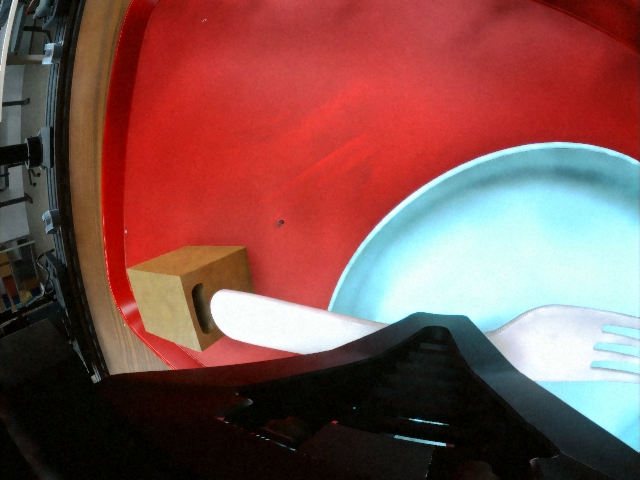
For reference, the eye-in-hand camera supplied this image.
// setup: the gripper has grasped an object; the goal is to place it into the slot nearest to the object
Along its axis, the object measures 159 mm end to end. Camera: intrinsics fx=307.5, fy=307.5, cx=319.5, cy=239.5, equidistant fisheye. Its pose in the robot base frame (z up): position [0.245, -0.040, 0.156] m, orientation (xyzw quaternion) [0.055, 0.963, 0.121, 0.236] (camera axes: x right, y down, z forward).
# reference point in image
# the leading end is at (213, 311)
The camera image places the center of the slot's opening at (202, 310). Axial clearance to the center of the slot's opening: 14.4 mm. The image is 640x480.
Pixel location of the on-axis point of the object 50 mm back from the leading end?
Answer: (318, 331)

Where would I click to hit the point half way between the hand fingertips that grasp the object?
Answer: (440, 340)

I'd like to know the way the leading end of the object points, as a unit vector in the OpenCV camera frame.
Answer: [-0.88, 0.00, 0.47]

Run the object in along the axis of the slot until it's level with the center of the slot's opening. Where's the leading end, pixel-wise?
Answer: (192, 307)

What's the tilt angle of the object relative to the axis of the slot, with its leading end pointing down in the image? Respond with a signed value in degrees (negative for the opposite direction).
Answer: 0

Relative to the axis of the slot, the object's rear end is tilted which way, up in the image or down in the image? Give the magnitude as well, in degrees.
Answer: 0°

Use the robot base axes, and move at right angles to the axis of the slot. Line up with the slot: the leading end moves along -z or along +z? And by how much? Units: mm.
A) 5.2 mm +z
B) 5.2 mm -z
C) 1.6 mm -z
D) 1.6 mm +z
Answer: B

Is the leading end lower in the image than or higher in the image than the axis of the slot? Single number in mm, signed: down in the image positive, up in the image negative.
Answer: -0.4

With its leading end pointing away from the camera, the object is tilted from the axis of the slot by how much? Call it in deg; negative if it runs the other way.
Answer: 1

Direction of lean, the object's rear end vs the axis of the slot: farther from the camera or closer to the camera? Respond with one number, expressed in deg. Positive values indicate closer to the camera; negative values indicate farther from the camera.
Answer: 1

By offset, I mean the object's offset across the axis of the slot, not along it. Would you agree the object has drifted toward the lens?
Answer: Yes

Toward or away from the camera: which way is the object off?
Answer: Toward the camera

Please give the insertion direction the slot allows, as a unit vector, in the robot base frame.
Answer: [1.00, -0.04, 0.00]

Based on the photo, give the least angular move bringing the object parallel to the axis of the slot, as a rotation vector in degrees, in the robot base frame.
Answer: [0, -1, 0]

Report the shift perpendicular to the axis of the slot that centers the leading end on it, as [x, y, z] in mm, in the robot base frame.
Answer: [0.2, 3.9, -5.2]
